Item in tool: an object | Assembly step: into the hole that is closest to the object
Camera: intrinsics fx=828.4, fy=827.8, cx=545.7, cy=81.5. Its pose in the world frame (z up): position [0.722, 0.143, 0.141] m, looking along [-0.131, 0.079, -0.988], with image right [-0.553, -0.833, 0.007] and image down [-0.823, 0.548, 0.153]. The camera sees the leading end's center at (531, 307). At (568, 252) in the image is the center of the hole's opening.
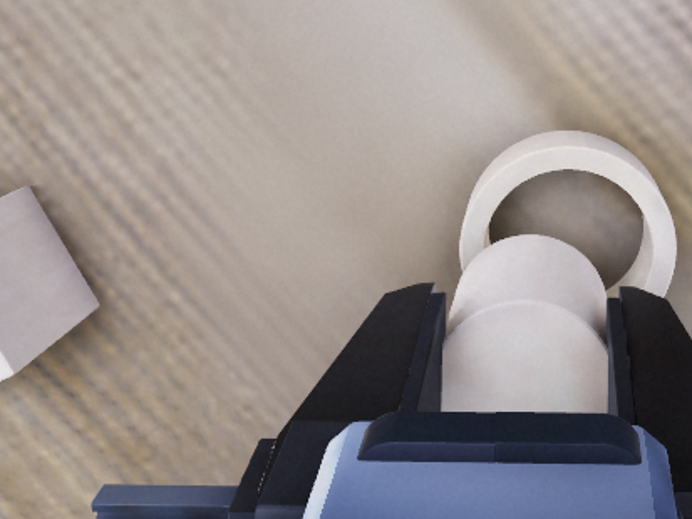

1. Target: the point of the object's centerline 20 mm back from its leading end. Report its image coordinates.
(527, 356)
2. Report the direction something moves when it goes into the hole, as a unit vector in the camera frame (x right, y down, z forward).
[-0.01, -0.15, 0.99]
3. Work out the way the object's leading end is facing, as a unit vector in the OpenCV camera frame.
[0.02, -0.15, 0.99]
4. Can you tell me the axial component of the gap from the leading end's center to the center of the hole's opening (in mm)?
1
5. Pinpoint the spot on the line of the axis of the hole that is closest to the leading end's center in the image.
(568, 255)
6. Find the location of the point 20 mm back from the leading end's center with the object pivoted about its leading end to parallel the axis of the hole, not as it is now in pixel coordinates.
(529, 357)
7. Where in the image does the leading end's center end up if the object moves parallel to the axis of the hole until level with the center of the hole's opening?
(531, 304)
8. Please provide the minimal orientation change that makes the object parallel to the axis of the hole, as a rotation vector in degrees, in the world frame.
[1, -1, 0]
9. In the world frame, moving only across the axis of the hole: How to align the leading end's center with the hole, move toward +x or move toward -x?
+x
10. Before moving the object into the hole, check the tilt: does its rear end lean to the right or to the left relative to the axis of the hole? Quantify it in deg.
1° left
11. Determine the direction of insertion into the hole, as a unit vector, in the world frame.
[0.00, 0.00, -1.00]
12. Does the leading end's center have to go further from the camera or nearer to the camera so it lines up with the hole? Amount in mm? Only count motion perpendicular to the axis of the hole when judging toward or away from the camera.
10 mm nearer
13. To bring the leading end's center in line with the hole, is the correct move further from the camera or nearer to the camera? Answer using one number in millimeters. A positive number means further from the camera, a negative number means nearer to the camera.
-10
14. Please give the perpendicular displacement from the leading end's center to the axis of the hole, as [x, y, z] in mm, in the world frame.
[4.8, -11.8, 0.0]
